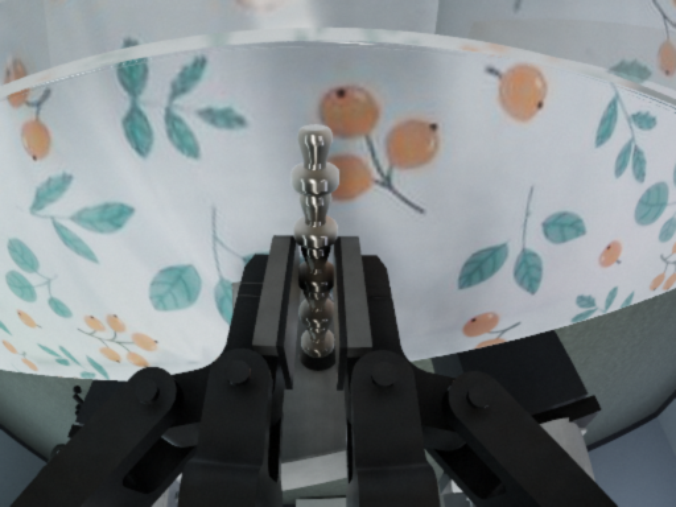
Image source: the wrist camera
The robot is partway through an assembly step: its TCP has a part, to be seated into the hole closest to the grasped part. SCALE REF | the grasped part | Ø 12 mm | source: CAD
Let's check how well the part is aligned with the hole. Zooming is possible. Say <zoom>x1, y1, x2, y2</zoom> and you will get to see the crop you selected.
<zoom>240, 250, 380, 390</zoom>
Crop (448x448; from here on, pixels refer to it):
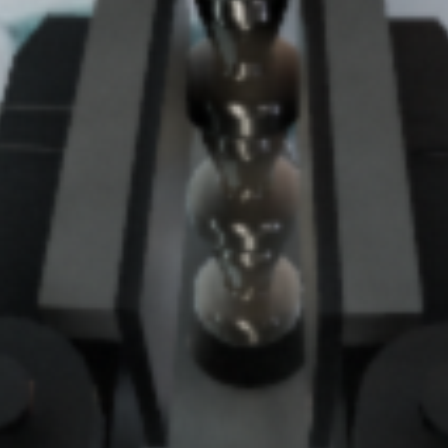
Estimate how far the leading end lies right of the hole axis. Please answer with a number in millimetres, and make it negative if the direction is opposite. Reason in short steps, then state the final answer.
Leading end at (248, 310), hole at (250, 337)
Gap along the axis ≈ 3.1 mm
Pushed straight in, it lands at (249, 327)
Its miss has a component of 0.9 px left
Scale that way ≈ 8.57 px/mm
Offset = 0.9 / 8.57 = 0.1 mm
Answer: -0.1
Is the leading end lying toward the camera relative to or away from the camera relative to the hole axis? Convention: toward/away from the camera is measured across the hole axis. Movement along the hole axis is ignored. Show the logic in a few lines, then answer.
Leading end at (248, 310), hole at (250, 337)
Gap along the axis ≈ 3.1 mm
Pushed straight in, it lands at (249, 327)
Its miss has a component of 10.3 px away from the camera
Scale that way ≈ 6.71 px/mm
Offset = 10.3 / 6.71 = 1.5 mm
Answer: Away
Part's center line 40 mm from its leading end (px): (242, 35)
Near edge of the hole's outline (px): (252, 388)
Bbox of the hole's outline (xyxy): [188, 290, 313, 388]
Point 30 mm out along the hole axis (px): (245, 149)
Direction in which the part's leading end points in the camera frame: [-0.03, 0.81, 0.59]
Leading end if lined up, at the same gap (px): (250, 321)
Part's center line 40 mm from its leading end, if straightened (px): (242, 31)
